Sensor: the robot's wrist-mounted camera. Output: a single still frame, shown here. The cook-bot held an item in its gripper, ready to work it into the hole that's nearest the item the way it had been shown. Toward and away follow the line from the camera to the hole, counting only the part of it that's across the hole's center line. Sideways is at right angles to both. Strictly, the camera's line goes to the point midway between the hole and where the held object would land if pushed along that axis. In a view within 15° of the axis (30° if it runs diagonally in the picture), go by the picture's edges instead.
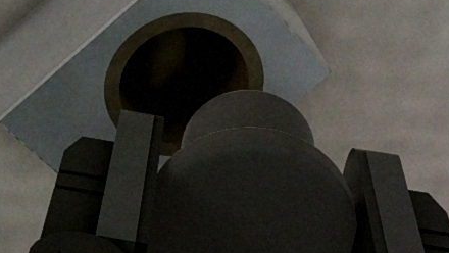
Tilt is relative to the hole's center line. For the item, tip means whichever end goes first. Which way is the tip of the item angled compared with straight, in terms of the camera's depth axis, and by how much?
Away from the camera, 5°
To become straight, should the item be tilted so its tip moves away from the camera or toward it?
It should be tilted so its tip moves toward the camera.
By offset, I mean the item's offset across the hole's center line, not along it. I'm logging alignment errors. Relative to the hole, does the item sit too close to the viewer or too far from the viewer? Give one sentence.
It sits too far from the viewer.
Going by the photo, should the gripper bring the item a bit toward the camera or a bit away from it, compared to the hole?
A bit toward the camera, 2.8 mm.
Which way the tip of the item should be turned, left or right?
It should be turned to the left.
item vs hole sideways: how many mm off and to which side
6.3 mm, right
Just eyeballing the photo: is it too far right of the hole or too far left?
It's too far right.
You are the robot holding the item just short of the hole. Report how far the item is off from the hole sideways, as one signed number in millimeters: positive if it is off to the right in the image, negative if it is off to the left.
+6.3 mm
